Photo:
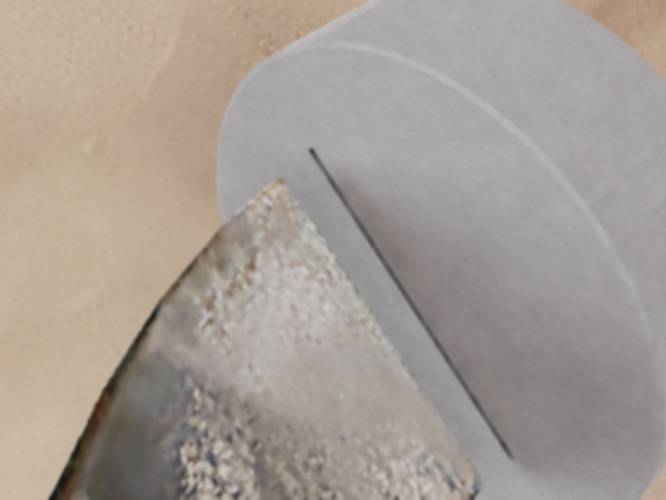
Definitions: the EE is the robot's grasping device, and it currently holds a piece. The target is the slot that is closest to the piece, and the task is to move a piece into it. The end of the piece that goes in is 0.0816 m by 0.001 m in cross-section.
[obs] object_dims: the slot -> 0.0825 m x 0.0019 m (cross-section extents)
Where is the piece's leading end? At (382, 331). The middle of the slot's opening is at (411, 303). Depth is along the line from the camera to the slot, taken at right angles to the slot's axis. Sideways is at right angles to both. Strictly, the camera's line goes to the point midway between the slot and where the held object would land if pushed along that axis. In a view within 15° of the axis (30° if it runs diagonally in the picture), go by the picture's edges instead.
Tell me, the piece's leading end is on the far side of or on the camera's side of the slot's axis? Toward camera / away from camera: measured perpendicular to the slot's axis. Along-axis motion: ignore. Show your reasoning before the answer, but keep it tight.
Leading end at (382, 331), slot at (411, 303)
Gap along the axis ≈ 8.6 mm
Pushed straight in, it lands at (408, 309)
Its miss has a component of 6.3 px away from the camera
Scale that way ≈ 2.56 px/mm
Offset = 6.3 / 2.56 = 2.5 mm
=> Far side

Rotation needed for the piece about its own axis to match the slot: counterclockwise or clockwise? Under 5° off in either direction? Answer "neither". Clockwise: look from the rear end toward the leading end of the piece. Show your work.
Across its leading end, its midline runs from (279, 176) to (485, 485)
Matched to the slot, that would run from (278, 176) to (485, 485)
So it's rolled about 0°
=> neither

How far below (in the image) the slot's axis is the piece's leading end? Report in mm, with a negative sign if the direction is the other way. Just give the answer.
0.5

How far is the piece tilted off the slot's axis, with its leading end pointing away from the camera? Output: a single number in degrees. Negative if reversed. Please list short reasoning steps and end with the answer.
If it were straight, the piece would be seen about 58° from end-on
It's seen about 43° from end-on
Its rear end leans 58 - 43 = 15° towards the camera, so its leading end points away from the camera
=> 15
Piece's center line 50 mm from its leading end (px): (249, 469)
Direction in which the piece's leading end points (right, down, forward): [0.42, -0.30, 0.85]
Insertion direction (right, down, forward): [0.60, -0.40, 0.69]
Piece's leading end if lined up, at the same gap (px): (386, 325)
